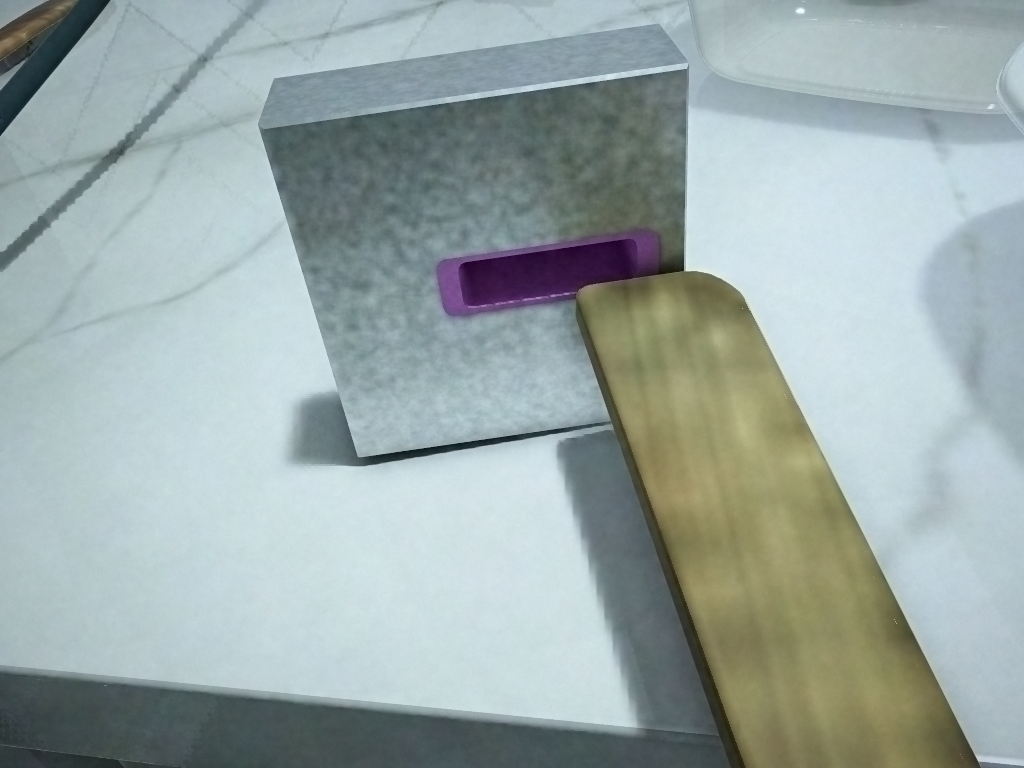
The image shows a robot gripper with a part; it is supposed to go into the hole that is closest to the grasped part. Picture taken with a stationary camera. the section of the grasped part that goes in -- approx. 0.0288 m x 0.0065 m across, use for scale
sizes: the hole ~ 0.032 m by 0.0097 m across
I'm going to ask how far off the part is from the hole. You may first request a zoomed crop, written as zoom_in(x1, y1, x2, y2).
zoom_in(330, 170, 910, 750)
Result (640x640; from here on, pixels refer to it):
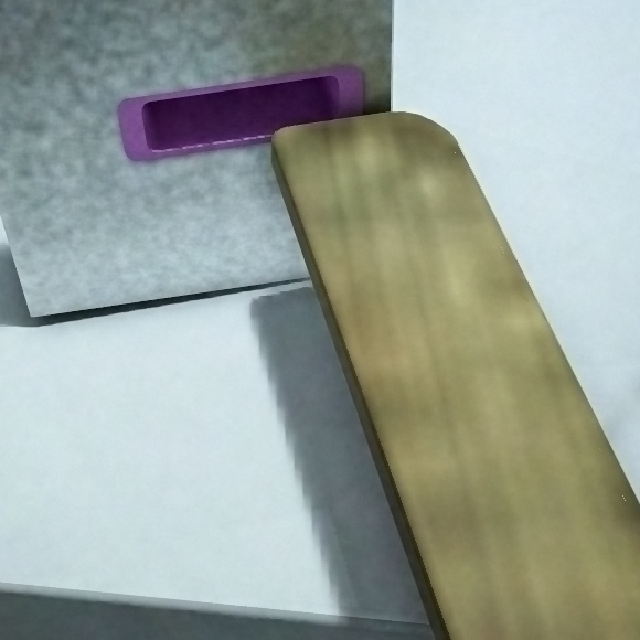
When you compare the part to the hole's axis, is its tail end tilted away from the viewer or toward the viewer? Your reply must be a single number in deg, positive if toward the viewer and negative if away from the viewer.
-4
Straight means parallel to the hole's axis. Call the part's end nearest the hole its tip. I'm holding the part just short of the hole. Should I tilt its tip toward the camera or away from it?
Away from the camera.
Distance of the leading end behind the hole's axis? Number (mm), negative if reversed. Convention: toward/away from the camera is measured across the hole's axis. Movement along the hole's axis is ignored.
8.3
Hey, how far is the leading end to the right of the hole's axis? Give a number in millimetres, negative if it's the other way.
16.7
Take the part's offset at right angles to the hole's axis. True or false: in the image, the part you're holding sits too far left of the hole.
False
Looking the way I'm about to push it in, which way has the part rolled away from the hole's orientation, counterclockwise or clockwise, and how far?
Clockwise, 4°.
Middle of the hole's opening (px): [241, 114]
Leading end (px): [355, 127]
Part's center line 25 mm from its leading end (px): [394, 228]
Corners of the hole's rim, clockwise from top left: [139, 103], [338, 74], [340, 126], [148, 153]
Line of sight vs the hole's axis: 32°
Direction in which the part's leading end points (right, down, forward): [-0.11, -0.66, 0.74]
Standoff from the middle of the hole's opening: 1.8 mm
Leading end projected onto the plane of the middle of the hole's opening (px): [352, 122]
